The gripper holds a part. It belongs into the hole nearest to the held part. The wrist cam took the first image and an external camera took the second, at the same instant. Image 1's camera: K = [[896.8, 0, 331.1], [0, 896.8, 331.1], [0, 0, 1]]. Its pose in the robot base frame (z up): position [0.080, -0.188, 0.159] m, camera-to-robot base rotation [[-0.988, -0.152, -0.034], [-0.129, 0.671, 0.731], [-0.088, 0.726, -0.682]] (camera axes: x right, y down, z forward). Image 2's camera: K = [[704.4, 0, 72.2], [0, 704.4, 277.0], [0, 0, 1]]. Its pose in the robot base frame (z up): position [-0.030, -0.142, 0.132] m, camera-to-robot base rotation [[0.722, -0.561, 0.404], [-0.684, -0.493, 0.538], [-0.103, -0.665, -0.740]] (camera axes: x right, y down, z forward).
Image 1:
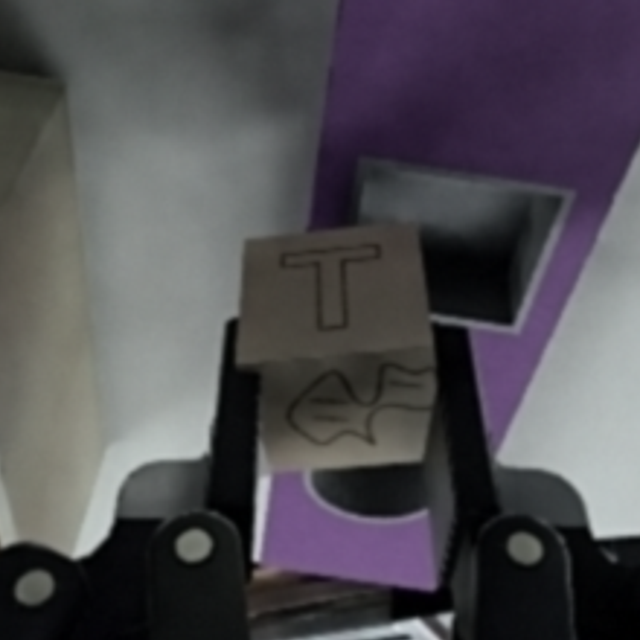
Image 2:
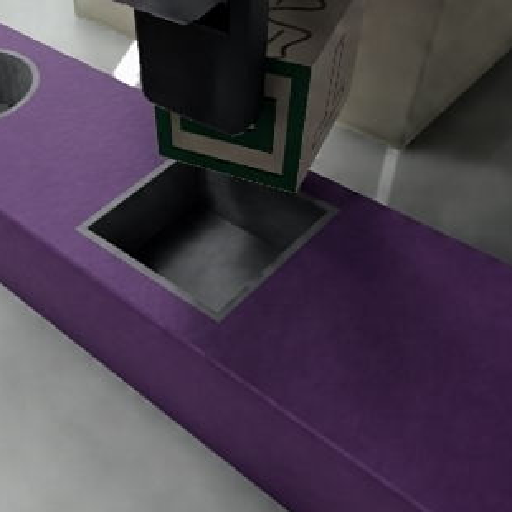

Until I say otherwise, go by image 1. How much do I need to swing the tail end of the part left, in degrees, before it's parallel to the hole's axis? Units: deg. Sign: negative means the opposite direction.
6
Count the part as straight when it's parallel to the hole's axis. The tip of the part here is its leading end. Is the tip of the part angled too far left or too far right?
Too far left
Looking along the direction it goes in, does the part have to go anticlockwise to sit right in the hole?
No
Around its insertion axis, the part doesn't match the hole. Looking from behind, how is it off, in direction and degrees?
Counter-clockwise by 15°
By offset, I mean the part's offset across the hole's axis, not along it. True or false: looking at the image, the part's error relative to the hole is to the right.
False
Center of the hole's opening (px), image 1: (445, 252)
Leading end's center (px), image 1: (340, 289)
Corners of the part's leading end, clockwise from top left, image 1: (243, 238), (418, 219), (427, 335), (273, 350)
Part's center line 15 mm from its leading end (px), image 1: (341, 349)
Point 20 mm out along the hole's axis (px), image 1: (445, 328)
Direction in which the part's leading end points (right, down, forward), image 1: [-0.01, -0.72, 0.69]
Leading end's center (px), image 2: (254, 126)
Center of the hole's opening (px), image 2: (205, 219)
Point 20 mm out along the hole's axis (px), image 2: (209, 140)
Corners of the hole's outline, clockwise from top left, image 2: (86, 228), (197, 145), (328, 211), (216, 313)
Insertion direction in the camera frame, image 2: [0.10, 0.67, 0.74]
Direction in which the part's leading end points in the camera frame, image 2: [0.16, 0.60, 0.79]
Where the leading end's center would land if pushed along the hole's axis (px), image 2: (249, 167)
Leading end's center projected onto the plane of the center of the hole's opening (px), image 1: (345, 249)
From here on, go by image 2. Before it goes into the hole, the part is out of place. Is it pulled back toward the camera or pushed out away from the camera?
Pushed out
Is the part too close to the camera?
No.
